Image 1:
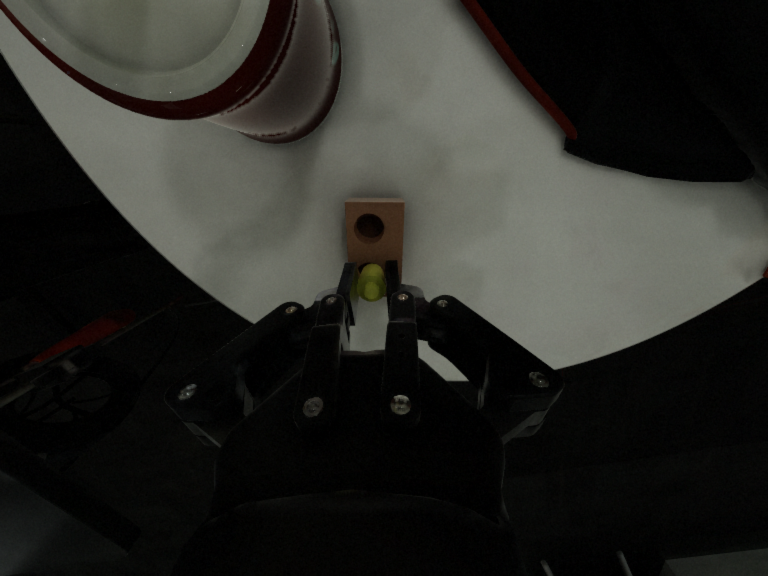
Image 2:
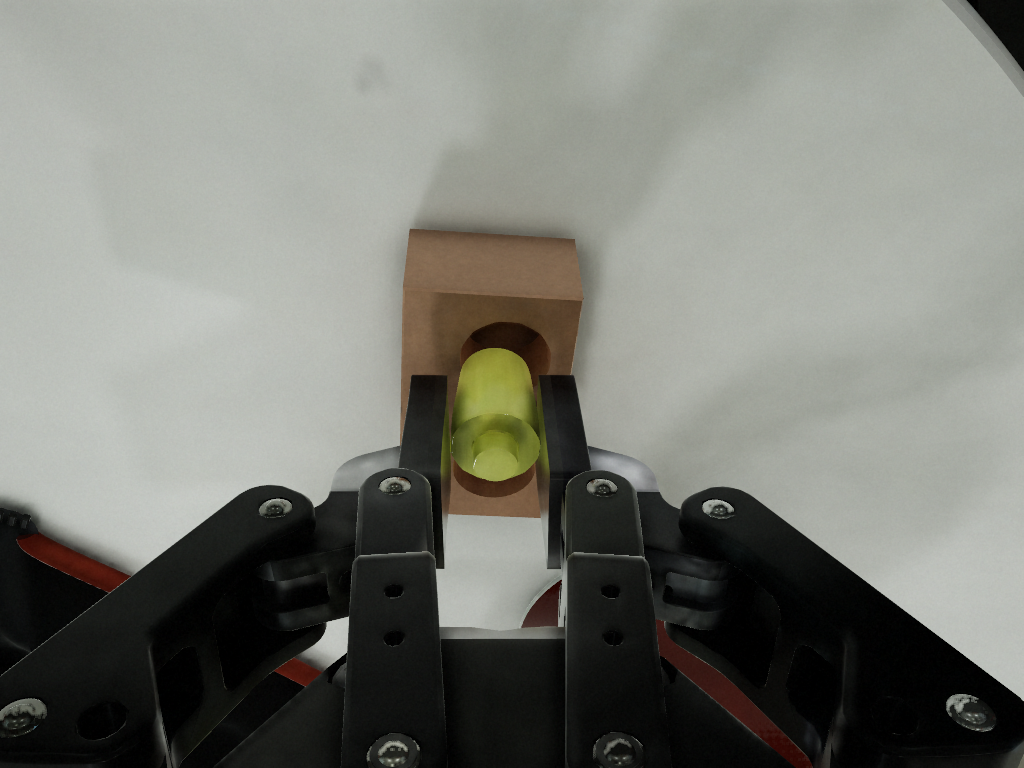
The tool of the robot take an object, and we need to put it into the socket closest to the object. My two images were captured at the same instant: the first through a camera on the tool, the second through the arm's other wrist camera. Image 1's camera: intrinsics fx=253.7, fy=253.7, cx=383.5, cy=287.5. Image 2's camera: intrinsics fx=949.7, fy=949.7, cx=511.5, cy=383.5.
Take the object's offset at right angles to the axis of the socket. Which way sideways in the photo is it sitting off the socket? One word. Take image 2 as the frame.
left

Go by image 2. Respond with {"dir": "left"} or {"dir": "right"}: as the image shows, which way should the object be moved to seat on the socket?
{"dir": "right"}

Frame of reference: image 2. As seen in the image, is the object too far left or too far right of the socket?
Too far left

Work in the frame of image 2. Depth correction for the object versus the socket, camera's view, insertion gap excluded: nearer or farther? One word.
nearer

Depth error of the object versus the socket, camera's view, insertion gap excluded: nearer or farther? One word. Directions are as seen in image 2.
farther
